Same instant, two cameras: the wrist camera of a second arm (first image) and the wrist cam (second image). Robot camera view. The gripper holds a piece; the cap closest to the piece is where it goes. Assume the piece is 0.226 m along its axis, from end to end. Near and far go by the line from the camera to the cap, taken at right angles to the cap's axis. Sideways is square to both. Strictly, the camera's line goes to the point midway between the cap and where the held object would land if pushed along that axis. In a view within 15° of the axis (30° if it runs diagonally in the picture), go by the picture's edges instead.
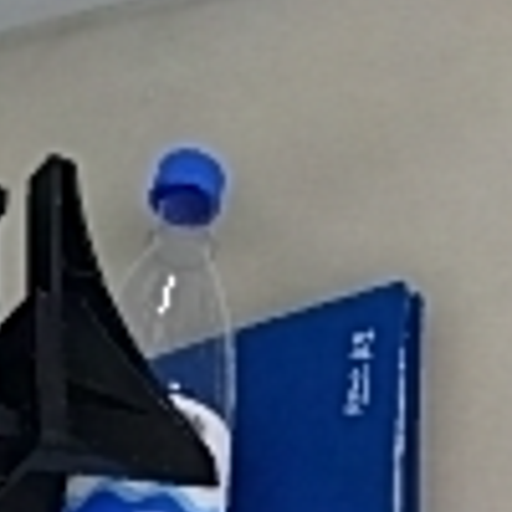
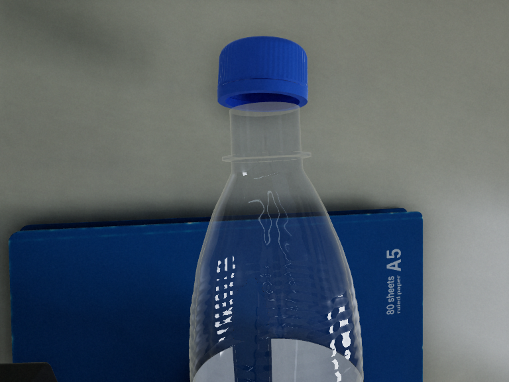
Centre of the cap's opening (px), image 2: (262, 102)

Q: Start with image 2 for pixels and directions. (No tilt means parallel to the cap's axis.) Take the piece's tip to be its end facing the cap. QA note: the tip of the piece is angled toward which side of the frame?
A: Left

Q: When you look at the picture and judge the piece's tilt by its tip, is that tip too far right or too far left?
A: The tip is too far left.

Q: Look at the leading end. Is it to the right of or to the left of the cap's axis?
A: Right

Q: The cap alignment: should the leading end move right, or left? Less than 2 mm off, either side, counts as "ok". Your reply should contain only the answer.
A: ok
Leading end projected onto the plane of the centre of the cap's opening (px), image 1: (189, 206)

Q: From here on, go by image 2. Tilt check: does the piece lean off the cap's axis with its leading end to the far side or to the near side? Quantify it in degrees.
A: 1° to the near side
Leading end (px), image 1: (188, 210)
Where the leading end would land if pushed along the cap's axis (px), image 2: (264, 104)
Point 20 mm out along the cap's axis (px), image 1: (173, 246)
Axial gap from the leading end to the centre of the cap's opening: 2.0 mm
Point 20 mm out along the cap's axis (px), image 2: (261, 159)
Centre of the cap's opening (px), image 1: (183, 204)
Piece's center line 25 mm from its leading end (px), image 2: (267, 179)
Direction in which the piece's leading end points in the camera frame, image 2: [-0.05, -1.00, -0.03]
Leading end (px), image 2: (264, 109)

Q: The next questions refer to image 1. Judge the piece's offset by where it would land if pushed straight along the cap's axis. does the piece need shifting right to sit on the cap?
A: no

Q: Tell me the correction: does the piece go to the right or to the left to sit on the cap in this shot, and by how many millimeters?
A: To the left, 2.6 millimeters
